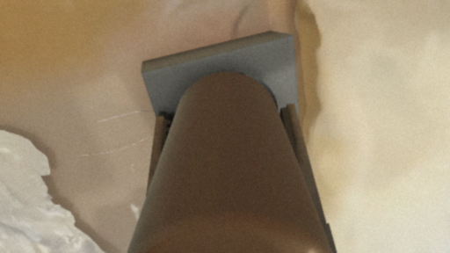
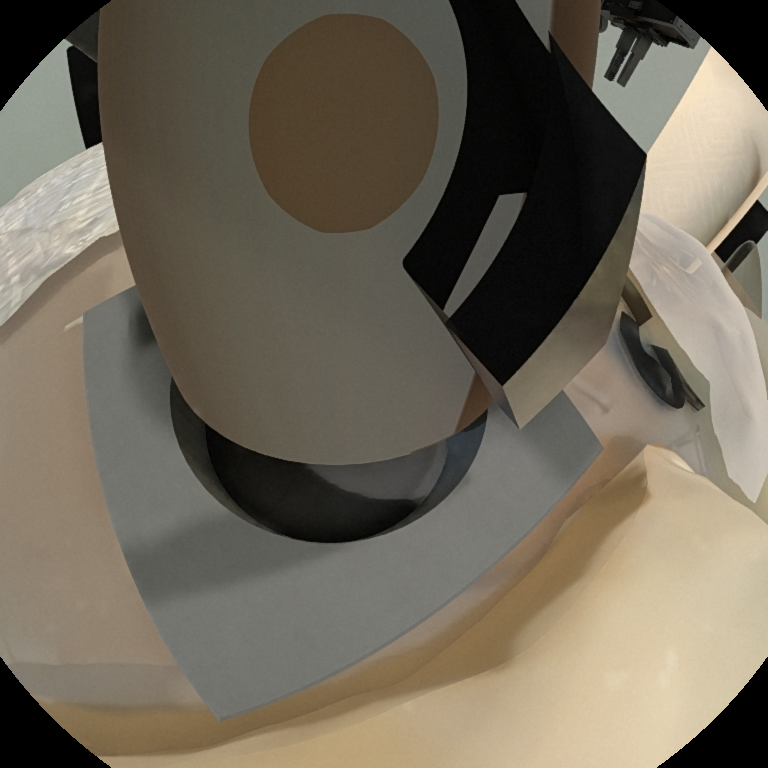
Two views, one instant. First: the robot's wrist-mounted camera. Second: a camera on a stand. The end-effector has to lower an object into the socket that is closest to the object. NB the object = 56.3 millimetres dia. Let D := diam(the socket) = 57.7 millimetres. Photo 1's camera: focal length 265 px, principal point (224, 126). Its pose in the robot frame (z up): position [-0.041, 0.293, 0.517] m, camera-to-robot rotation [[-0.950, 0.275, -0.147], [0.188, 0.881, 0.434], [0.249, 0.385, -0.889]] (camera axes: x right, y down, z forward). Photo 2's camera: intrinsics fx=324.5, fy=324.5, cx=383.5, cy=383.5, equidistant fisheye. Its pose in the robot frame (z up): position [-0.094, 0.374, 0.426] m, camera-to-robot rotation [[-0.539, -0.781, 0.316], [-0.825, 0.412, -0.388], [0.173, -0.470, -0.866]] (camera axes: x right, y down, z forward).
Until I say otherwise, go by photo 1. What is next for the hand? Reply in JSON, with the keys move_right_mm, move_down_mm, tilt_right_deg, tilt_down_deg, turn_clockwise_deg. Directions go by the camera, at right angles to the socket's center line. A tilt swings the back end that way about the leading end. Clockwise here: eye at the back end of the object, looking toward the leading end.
{"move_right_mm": 5.5, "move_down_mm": 3.2, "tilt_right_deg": 15, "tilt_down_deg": 0, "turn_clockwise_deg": 0}
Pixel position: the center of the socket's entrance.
(232, 121)
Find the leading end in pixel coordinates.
(226, 121)
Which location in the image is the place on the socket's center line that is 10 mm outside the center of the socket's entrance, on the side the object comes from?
(237, 127)
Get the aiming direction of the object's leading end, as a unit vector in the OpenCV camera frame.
[0.00, -0.40, 0.92]
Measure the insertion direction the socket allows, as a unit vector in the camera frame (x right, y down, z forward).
[-0.25, -0.38, 0.89]
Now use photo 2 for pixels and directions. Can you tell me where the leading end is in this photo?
(341, 312)
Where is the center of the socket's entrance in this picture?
(330, 365)
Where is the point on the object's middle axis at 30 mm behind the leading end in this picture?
(343, 121)
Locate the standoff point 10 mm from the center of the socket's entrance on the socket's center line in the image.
(333, 330)
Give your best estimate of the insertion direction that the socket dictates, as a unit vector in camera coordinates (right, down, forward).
[-0.17, 0.47, 0.87]
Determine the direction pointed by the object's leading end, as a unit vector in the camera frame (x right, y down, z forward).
[-0.07, 0.67, 0.74]
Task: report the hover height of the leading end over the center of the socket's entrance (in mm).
6.7 mm
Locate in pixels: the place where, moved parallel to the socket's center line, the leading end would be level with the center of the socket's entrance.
(339, 336)
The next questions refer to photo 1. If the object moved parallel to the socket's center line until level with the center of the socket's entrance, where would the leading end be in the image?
(224, 117)
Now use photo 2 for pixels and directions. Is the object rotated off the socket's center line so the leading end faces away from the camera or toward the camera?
Toward
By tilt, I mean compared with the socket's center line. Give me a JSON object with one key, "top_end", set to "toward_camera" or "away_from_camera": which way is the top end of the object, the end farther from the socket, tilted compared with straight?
{"top_end": "away_from_camera"}
